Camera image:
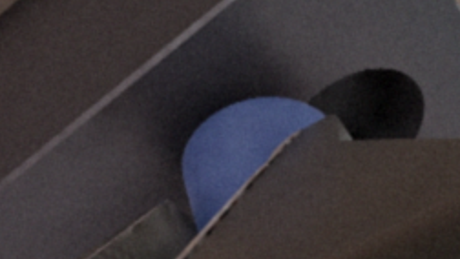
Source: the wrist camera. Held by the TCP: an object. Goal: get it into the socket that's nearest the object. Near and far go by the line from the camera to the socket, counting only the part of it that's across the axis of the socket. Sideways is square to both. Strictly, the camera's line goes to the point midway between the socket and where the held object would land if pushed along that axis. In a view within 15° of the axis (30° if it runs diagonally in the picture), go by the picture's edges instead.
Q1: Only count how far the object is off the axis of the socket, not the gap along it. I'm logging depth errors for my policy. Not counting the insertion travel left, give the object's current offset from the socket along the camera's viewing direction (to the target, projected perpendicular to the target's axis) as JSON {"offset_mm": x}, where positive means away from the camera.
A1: {"offset_mm": -11.2}
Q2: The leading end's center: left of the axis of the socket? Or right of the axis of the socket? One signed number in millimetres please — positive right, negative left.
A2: -11.6
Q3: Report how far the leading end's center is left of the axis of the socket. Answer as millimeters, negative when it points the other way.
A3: 11.6
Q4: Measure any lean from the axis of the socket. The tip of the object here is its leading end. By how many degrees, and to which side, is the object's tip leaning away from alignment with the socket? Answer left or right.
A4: 12 degrees, right
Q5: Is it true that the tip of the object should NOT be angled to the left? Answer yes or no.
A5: no
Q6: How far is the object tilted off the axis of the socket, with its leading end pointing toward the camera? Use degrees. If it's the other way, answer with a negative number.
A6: -9
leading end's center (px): (262, 160)
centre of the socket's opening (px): (354, 133)
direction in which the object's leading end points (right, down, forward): [-0.10, -0.60, 0.79]
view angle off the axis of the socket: 50 degrees
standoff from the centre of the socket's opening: 4.7 mm
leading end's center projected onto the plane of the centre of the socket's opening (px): (247, 136)
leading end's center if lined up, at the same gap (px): (371, 155)
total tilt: 16 degrees
